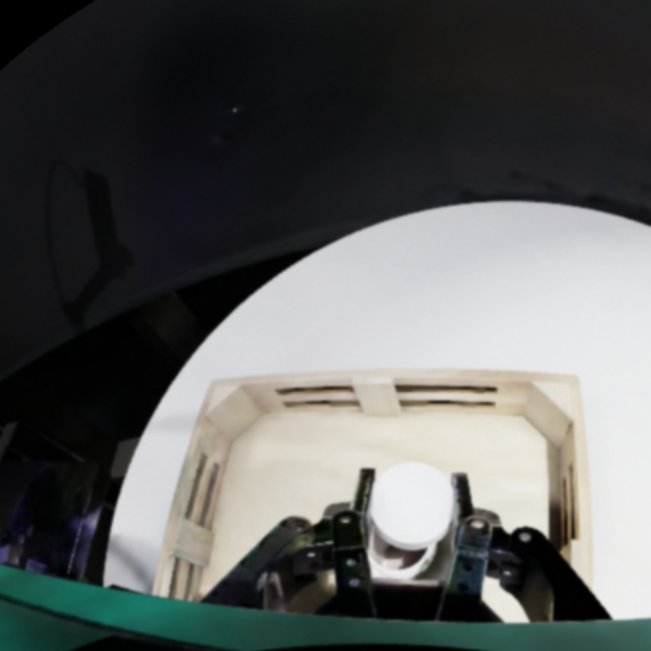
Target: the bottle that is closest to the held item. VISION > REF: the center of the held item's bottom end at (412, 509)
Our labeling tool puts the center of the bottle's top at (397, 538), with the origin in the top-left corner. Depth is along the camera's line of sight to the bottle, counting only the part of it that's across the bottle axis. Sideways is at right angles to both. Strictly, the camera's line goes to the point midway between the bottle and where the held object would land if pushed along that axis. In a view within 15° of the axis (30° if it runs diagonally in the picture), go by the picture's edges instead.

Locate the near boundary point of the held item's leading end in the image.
(430, 546)
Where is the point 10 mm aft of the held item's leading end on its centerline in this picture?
(412, 502)
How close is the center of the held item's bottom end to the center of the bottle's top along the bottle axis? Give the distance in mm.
5.2 mm
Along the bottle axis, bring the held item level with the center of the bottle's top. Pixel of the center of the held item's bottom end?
(413, 512)
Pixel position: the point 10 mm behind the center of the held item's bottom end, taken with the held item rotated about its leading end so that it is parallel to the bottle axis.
(409, 502)
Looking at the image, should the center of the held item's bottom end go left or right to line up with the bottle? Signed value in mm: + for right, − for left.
-12.6
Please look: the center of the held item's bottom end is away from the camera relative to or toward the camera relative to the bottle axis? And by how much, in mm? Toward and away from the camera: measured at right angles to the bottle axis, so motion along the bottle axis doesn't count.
Away, 8.1 mm
